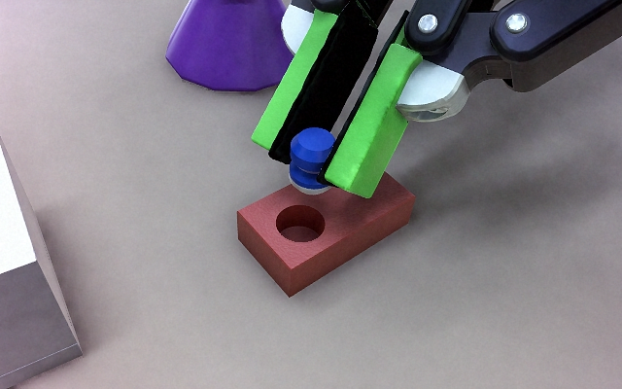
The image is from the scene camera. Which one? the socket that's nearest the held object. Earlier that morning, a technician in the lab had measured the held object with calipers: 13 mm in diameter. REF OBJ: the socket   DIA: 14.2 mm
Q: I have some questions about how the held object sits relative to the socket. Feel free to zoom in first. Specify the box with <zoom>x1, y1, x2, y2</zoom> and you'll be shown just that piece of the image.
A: <zoom>240, 110, 400, 270</zoom>
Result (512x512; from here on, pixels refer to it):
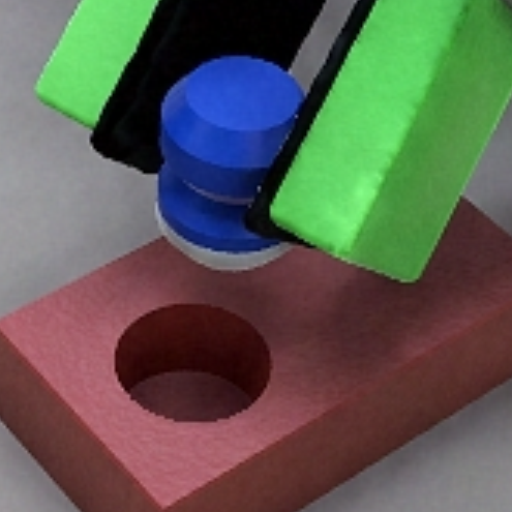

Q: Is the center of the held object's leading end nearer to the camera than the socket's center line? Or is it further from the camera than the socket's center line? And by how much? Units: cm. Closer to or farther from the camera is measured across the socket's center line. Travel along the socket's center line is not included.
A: 0.59 cm further

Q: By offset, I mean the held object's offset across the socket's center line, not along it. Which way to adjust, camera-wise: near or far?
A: Near.

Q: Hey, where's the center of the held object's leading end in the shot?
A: [229, 232]

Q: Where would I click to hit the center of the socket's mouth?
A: [193, 361]

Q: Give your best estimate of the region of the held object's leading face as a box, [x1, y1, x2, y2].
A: [162, 187, 294, 280]

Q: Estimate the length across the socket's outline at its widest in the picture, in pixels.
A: 158

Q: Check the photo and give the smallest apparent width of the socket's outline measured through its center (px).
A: 119

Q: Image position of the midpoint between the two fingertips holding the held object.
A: [240, 185]

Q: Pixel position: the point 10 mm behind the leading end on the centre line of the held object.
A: [237, 147]

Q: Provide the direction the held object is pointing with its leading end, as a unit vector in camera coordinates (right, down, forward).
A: [-0.07, 0.70, 0.71]

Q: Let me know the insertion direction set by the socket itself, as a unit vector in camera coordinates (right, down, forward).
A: [-0.06, 0.69, 0.72]

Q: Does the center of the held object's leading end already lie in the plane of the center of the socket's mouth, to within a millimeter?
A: no

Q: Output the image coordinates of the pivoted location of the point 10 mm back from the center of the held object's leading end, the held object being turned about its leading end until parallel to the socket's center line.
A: [236, 148]

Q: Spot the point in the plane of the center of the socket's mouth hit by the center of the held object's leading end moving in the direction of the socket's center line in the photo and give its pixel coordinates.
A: [221, 315]
